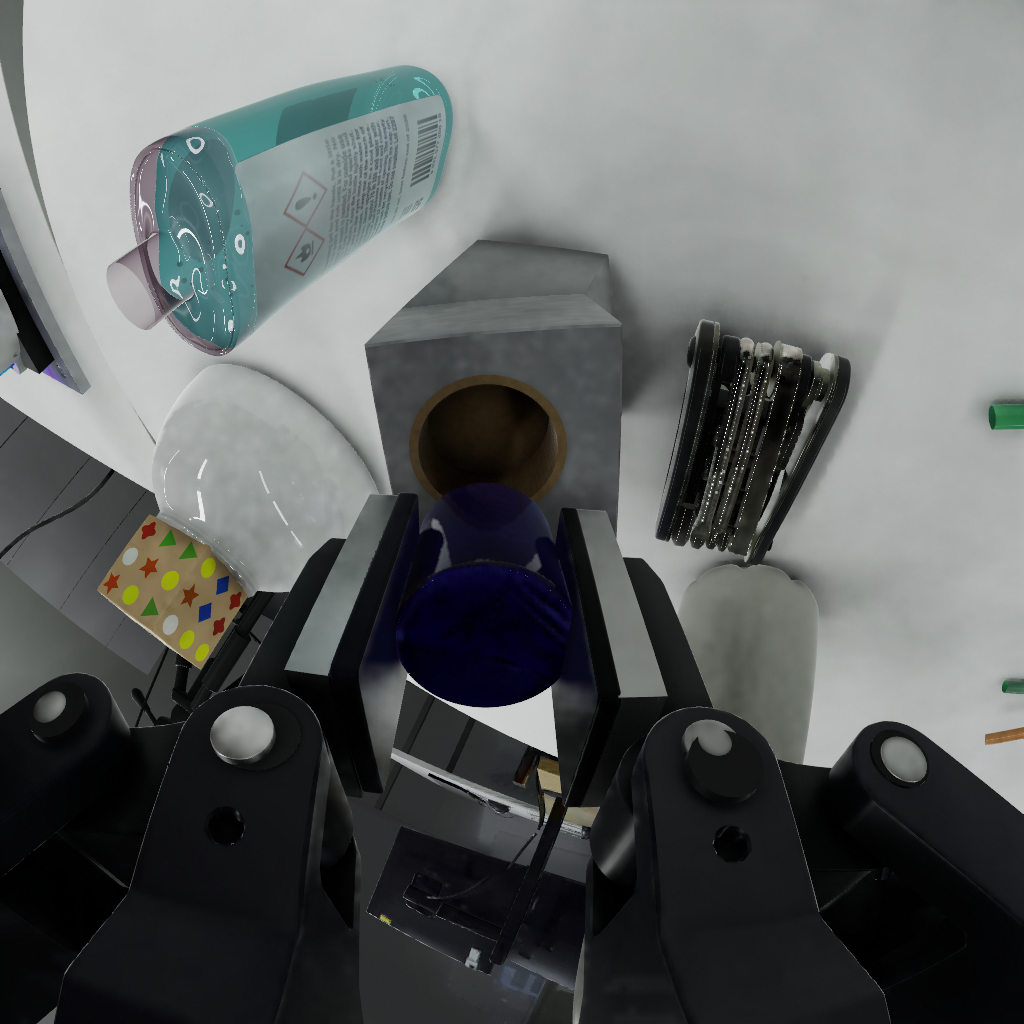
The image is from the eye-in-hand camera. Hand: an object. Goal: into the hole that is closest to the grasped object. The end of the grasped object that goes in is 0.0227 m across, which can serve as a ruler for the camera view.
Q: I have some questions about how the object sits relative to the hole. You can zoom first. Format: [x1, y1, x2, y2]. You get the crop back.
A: [280, 280, 790, 790]
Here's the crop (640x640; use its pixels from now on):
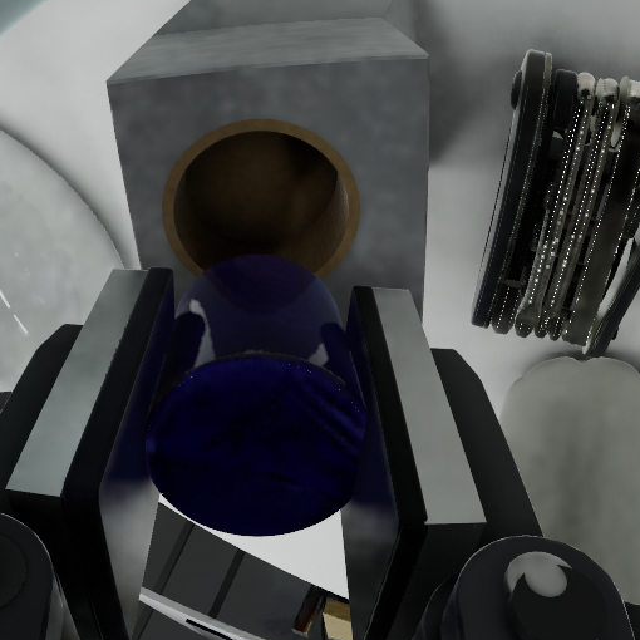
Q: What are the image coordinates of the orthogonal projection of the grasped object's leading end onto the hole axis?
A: (260, 272)
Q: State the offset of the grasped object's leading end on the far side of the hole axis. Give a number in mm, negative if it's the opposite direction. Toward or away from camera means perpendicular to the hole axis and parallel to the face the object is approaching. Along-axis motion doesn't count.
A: 9.0
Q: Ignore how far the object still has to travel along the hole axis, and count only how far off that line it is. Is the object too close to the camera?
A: No.
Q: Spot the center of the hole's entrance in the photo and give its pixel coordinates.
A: (260, 214)
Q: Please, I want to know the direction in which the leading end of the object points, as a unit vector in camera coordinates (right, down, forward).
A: [-0.05, -0.41, 0.91]
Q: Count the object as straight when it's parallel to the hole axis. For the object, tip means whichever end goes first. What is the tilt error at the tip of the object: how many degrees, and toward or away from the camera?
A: 8° away from the camera
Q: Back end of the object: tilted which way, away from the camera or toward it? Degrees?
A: Toward the camera, 8°
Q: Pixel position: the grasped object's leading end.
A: (257, 331)
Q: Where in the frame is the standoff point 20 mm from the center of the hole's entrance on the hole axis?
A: (260, 283)
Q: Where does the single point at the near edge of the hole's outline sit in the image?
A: (262, 130)
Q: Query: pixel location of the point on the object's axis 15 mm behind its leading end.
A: (258, 392)
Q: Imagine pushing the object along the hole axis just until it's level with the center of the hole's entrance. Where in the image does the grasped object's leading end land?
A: (258, 267)
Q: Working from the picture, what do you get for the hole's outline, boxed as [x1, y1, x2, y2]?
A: [174, 130, 348, 289]
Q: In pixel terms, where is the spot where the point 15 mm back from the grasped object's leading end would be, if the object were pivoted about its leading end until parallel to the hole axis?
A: (256, 406)
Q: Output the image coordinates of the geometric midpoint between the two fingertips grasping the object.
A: (263, 340)
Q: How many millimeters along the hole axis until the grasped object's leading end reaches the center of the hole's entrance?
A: 17.2 mm
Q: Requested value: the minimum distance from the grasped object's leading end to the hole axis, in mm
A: 9.0
